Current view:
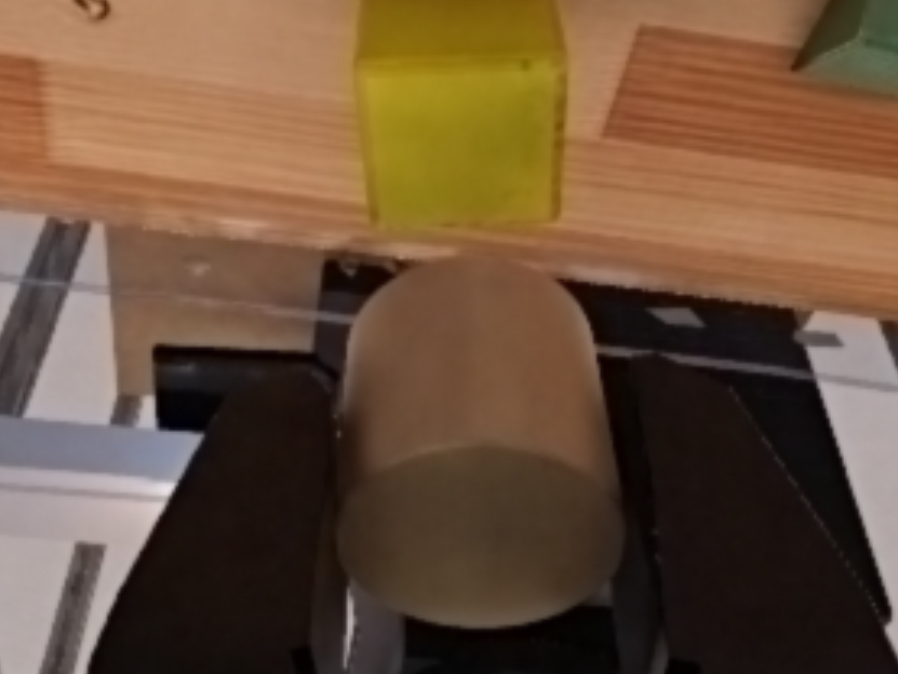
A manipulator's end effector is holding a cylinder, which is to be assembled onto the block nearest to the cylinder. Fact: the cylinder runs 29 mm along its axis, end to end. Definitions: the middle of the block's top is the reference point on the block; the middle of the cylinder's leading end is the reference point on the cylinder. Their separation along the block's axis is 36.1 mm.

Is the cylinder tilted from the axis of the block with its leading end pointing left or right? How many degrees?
Left, 1°
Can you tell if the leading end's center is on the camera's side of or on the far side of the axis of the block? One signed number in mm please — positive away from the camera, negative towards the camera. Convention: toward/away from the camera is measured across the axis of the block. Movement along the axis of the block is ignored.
3
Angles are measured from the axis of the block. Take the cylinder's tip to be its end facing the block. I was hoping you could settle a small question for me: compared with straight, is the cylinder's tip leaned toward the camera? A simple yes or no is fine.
No
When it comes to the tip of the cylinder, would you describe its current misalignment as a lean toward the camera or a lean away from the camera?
Away
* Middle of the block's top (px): (461, 153)
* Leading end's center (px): (469, 352)
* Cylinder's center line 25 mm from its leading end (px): (477, 514)
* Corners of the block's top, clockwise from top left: (349, 69), (567, 58), (559, 227), (370, 235)
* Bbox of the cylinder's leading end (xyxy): [348, 253, 591, 437]
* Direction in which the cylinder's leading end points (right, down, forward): [0.01, -0.65, 0.76]
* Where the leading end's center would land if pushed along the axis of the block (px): (464, 167)
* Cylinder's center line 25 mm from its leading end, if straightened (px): (474, 530)
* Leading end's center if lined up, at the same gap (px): (465, 338)
